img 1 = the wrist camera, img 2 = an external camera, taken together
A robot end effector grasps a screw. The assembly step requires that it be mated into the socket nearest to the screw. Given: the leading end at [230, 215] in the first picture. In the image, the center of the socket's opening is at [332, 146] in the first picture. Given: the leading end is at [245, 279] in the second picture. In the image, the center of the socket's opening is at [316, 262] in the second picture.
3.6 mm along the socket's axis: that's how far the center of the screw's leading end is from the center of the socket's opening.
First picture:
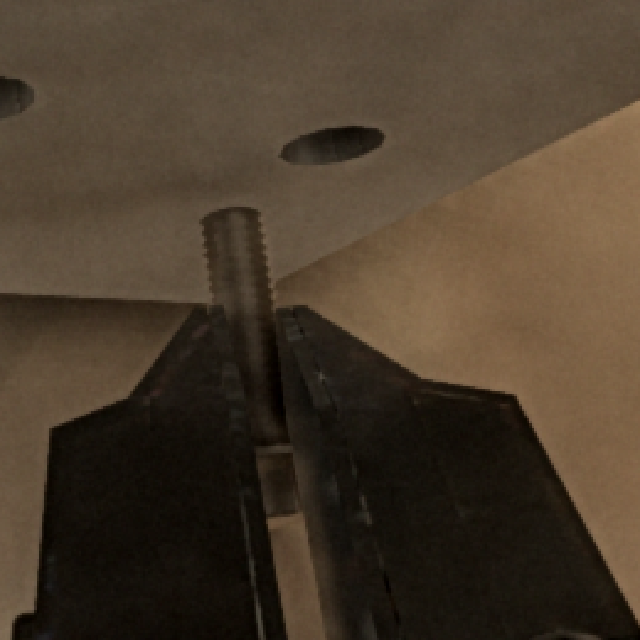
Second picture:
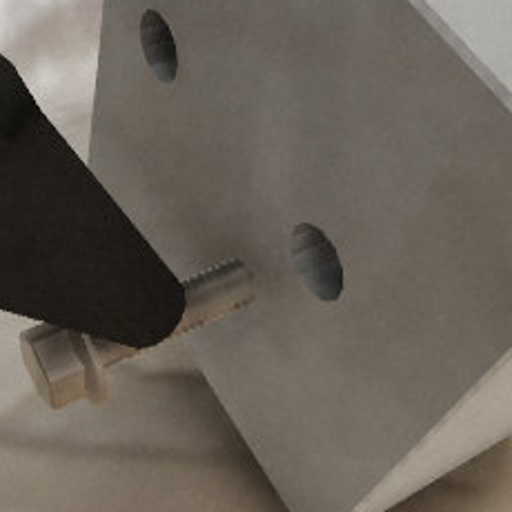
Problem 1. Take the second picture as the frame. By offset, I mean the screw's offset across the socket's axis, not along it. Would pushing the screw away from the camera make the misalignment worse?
Yes

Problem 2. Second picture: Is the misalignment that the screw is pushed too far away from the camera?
Yes

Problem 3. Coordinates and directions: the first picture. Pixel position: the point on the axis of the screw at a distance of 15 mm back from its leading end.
[255, 384]

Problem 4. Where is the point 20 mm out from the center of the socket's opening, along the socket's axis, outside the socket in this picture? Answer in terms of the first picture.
[374, 374]

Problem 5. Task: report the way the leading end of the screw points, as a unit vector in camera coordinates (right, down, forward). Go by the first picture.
[-0.13, -0.93, 0.35]

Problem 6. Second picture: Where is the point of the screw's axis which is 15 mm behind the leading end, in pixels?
[131, 329]

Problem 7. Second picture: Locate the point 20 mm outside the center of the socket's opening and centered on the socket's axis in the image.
[154, 333]

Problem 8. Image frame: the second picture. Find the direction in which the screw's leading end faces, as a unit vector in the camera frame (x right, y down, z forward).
[0.85, -0.36, 0.40]

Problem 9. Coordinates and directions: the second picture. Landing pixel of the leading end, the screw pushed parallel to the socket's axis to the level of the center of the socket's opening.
[271, 268]

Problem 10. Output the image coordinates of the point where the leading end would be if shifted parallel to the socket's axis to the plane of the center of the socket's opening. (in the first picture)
[224, 176]
